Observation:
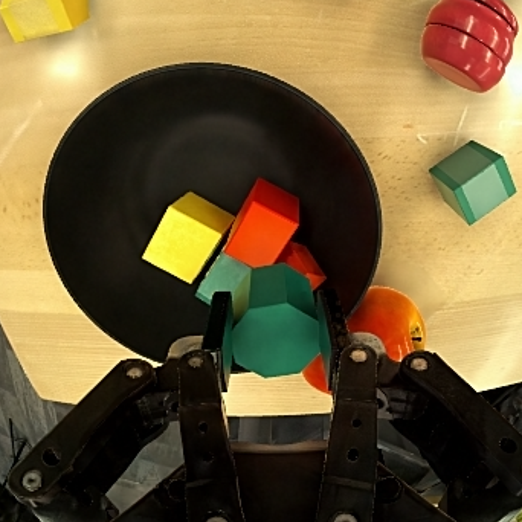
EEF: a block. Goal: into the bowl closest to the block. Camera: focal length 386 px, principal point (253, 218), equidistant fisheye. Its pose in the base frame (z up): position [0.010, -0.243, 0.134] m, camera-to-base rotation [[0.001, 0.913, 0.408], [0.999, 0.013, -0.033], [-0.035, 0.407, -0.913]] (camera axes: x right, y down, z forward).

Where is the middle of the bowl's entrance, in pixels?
(202, 249)
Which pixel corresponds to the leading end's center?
(274, 298)
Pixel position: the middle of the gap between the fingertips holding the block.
(273, 309)
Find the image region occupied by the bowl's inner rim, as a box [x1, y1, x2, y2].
[46, 69, 376, 372]
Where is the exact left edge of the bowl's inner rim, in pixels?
(46, 226)
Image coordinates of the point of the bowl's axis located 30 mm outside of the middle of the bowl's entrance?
(191, 285)
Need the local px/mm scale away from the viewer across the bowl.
1.8
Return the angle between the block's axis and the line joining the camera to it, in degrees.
31°
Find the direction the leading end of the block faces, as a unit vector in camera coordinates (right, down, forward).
[0.03, -0.32, 0.95]
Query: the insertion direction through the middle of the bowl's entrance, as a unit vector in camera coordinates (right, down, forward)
[0.04, -0.41, 0.91]
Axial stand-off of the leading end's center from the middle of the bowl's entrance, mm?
4.2 mm
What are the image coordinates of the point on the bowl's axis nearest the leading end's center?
(200, 254)
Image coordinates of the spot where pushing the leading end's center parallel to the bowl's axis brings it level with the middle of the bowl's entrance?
(274, 293)
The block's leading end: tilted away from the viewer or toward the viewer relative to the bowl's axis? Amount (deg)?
Away, 5°
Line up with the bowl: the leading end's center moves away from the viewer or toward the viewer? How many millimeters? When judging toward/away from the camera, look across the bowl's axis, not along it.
Toward, 19.4 mm
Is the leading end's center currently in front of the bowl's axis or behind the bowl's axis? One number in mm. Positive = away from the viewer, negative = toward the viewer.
19.4
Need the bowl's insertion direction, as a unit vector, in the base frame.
[0.00, 0.00, -1.00]
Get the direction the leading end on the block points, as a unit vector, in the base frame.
[0.09, 0.00, -1.00]
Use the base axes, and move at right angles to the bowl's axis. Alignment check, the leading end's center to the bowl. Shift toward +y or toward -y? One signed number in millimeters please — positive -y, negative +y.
34.5
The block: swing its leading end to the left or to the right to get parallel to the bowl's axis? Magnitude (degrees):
0°
